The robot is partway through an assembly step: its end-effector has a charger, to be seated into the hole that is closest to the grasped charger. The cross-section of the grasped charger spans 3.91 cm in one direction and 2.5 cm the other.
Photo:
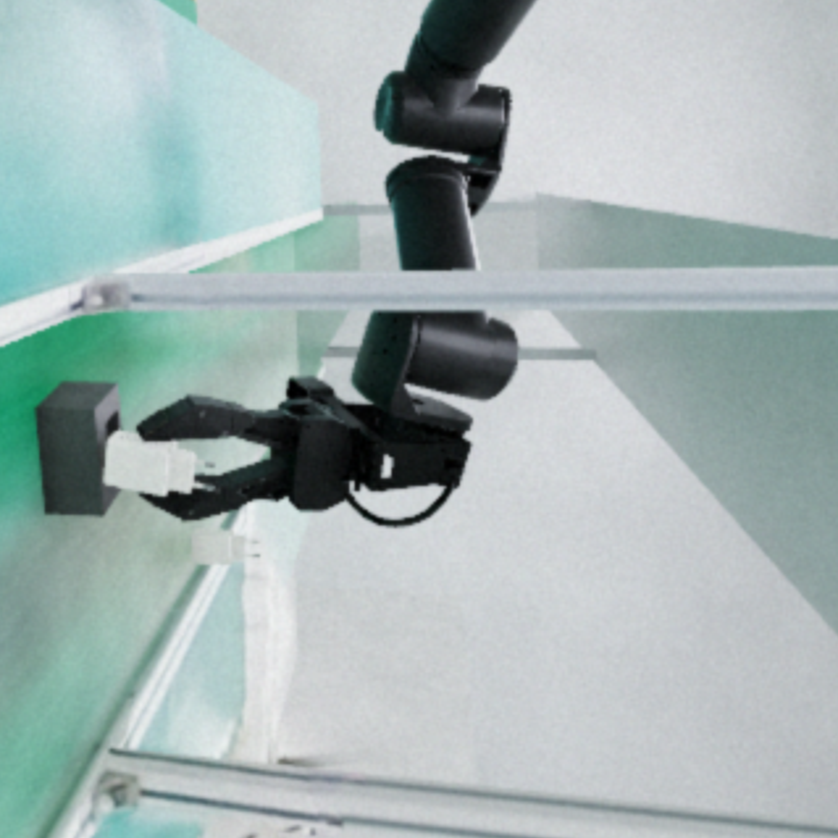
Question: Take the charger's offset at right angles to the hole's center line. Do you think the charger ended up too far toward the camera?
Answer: Yes
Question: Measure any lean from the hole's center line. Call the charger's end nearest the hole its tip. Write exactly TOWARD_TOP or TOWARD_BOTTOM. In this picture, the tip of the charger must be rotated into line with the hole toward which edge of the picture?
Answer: TOWARD_BOTTOM
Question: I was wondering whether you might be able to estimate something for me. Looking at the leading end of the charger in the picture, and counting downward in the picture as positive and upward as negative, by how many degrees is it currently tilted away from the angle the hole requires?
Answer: -8°
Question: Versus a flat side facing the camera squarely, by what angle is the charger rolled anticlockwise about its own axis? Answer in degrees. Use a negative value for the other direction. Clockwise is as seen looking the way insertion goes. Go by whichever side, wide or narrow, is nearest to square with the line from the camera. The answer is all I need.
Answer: 25
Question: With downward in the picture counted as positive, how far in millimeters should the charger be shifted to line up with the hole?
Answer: -13.0 mm
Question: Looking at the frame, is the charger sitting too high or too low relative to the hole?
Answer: Too low
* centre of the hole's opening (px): (113, 440)
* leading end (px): (110, 456)
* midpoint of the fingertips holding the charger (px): (136, 459)
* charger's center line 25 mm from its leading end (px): (139, 462)
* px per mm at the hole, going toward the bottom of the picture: 1.2
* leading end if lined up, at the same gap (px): (122, 440)
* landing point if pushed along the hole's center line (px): (100, 456)
